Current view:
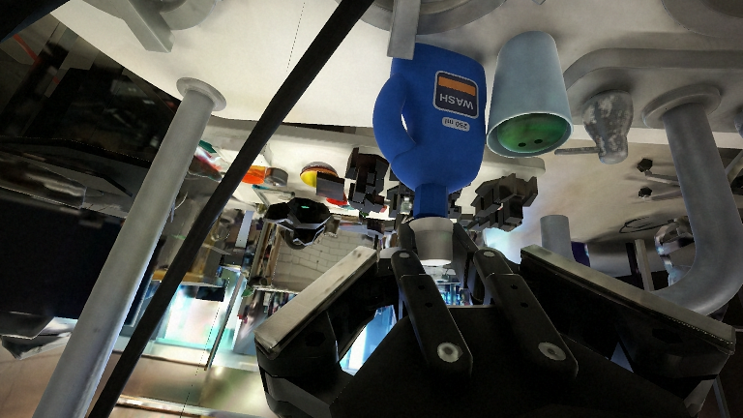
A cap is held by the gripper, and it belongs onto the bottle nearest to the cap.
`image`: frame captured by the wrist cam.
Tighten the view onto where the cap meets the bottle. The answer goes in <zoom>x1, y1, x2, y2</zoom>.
<zoom>380, 200, 480, 300</zoom>
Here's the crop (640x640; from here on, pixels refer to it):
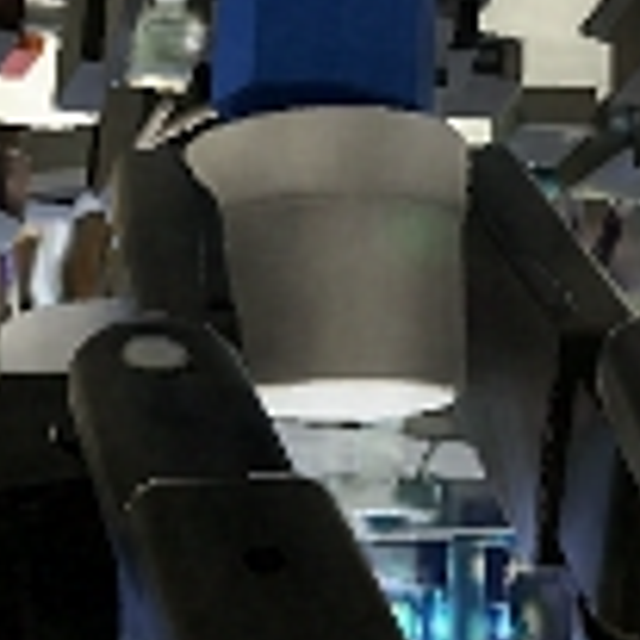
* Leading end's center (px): [322, 149]
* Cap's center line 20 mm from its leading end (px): [336, 367]
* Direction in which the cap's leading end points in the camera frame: [0.01, -0.94, 0.35]
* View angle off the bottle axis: 71 degrees
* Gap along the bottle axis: 3.3 mm
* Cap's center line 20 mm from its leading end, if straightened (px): [308, 365]
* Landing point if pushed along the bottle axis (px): [324, 115]
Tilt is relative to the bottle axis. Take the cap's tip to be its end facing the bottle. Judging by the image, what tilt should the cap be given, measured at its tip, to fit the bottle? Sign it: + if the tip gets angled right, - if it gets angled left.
7°
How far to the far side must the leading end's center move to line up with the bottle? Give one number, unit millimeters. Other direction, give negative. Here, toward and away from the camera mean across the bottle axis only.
0.6
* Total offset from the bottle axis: 0.7 mm
